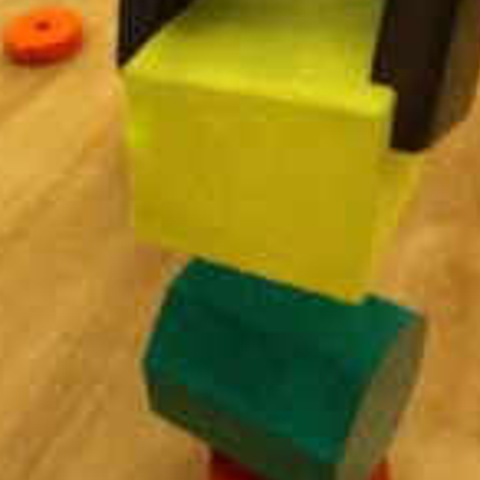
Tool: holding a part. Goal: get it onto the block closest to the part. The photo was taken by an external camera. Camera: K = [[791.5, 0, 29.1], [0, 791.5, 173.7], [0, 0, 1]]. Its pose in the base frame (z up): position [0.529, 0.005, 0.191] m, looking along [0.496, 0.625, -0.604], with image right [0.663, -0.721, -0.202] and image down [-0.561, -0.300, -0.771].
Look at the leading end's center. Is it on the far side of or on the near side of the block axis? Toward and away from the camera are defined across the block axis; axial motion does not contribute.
near side

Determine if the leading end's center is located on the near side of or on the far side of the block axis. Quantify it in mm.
near side, 4.6 mm

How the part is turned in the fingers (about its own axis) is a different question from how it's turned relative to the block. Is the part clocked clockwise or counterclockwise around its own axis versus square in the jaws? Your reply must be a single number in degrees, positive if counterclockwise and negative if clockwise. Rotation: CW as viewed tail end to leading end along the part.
5.7

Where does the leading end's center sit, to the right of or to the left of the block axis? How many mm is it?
left, 0.6 mm

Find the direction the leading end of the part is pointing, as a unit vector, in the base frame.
[0.01, 0.00, -1.00]

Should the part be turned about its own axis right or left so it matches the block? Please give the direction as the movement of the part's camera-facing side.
left

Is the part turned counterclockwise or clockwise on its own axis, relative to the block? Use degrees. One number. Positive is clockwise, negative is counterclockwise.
-7.6

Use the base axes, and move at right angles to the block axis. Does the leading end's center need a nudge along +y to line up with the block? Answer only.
yes

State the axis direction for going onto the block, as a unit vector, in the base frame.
[0.00, 0.00, -1.00]
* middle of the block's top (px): (282, 295)
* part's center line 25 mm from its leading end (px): (273, 67)
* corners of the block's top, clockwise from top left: (215, 230), (413, 308), (367, 379), (165, 284)
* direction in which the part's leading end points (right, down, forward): [0.21, 0.77, 0.60]
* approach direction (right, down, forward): [0.20, 0.77, 0.60]
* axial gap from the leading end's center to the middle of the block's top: 25.2 mm
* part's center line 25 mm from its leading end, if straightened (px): (274, 66)
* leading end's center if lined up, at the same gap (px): (280, 186)
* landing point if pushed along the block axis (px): (279, 315)
